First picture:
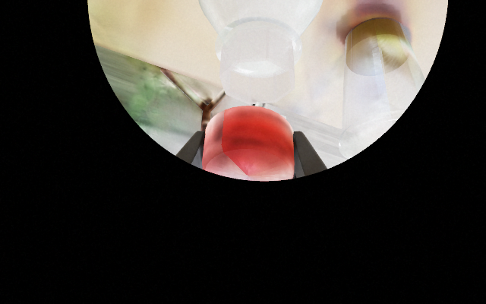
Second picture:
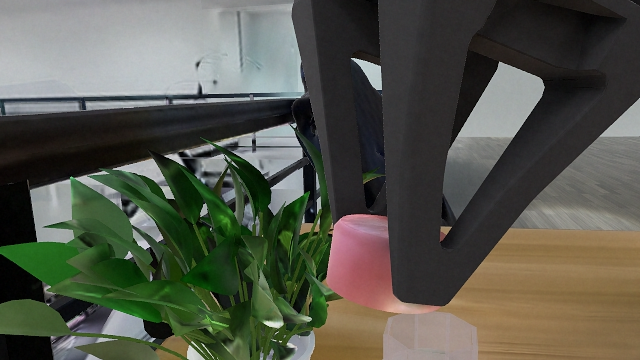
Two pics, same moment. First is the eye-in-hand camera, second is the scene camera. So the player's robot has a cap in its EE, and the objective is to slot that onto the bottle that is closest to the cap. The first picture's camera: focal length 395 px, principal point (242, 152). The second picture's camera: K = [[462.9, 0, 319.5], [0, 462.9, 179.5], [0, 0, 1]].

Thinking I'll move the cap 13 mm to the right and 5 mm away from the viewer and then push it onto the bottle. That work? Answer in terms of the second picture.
Not yet. Tilt the cap's rear end 9.0 degrees to the left and 4.9 degrees toward the viewer, pivoting on its leading end. Then make that move, and push it straight on.
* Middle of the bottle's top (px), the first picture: (257, 82)
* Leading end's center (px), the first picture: (249, 137)
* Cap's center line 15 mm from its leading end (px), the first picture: (248, 170)
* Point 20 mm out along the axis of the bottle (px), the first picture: (256, 132)
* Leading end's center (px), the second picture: (384, 288)
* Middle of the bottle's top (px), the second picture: (430, 330)
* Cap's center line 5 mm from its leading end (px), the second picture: (387, 270)
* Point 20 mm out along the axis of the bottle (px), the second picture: (431, 264)
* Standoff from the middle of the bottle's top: 14 mm
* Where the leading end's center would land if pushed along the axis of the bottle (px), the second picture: (383, 335)
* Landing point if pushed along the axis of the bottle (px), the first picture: (250, 104)
